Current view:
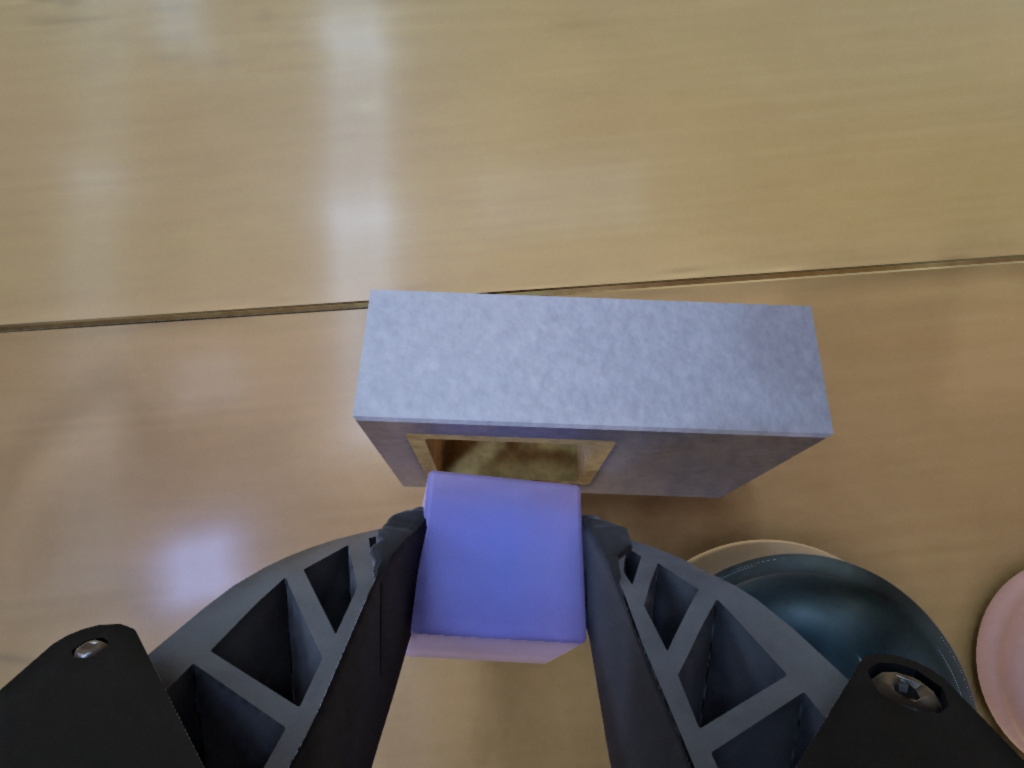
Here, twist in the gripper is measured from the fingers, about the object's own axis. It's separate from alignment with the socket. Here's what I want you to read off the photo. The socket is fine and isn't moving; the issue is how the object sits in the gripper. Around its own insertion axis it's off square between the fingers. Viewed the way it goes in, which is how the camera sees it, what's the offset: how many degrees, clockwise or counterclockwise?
10 degrees clockwise

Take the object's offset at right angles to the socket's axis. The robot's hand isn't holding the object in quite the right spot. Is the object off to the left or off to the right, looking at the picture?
It's off to the left.

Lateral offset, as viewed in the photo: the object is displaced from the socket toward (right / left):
Left

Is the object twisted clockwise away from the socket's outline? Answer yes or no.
Yes

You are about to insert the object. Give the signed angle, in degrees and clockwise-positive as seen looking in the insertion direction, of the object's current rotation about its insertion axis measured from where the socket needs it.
+10°

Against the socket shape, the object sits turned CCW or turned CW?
CW

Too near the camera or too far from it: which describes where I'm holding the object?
Too far from it.

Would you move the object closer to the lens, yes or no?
Yes

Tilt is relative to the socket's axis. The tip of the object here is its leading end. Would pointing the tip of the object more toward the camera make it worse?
No

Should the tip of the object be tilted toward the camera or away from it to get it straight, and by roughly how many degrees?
Toward the camera, 11°

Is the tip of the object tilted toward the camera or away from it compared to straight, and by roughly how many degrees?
Away from the camera, 11°
